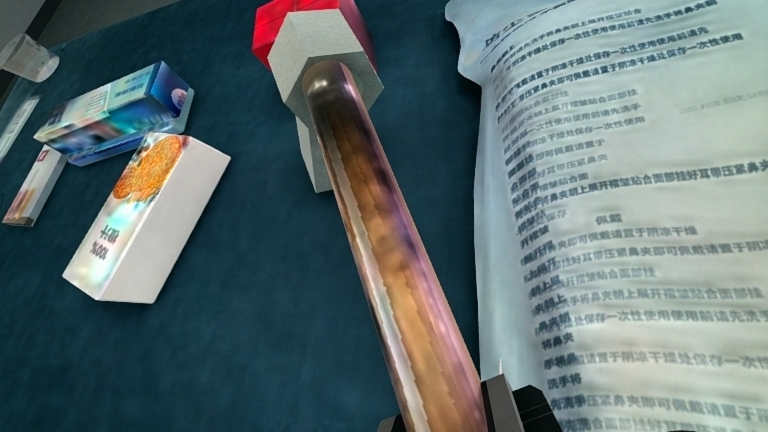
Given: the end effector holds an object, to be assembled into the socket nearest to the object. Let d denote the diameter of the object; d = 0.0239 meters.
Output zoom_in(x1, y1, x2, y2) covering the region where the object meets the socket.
zoom_in(200, 0, 450, 250)
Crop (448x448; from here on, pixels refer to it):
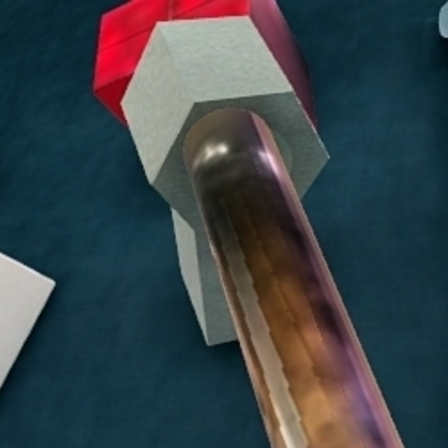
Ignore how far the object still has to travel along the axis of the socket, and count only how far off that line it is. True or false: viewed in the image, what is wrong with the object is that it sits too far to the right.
False
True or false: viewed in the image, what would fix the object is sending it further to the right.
True
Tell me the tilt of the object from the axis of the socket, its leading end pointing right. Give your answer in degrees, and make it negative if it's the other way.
+4
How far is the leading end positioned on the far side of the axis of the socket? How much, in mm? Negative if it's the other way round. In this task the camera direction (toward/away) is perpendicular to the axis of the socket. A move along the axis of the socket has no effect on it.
-11
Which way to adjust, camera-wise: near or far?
Far.
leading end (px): (227, 145)
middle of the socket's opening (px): (244, 170)
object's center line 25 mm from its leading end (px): (250, 209)
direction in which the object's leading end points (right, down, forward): [-0.30, -0.81, 0.51]
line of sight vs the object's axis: 38°
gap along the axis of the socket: 2 mm
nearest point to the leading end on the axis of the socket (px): (246, 175)
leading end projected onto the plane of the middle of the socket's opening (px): (225, 141)
